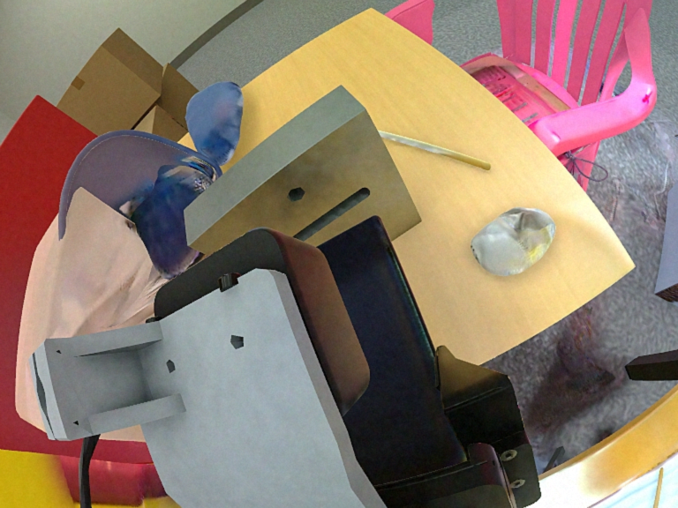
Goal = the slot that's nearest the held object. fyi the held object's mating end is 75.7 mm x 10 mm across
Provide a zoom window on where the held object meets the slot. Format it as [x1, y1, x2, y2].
[150, 88, 570, 508]
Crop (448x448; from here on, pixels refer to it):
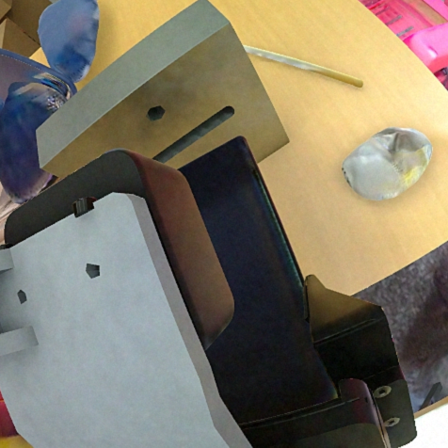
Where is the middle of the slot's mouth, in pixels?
(185, 141)
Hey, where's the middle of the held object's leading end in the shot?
(193, 163)
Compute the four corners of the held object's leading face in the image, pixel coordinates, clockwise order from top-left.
(144, 185), (240, 132), (245, 139), (151, 191)
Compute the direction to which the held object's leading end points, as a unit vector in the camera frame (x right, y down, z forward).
[-0.21, -0.74, 0.64]
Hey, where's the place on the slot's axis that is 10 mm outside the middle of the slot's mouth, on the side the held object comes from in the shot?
(191, 152)
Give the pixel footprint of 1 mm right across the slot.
1.5
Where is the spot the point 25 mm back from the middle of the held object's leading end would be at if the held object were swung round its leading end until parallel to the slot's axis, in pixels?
(209, 193)
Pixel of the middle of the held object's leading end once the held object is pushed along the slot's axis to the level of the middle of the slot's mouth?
(184, 144)
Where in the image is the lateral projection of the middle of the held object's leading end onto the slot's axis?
(195, 160)
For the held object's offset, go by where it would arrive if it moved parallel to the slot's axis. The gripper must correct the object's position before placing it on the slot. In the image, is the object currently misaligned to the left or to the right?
To the left
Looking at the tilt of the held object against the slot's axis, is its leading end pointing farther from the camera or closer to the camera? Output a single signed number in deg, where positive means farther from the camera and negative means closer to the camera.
9
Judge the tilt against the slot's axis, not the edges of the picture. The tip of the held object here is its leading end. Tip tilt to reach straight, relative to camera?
9° toward the camera.
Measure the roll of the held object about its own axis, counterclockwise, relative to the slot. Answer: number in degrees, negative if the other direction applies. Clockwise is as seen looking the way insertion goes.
0
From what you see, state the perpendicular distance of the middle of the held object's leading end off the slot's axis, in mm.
3
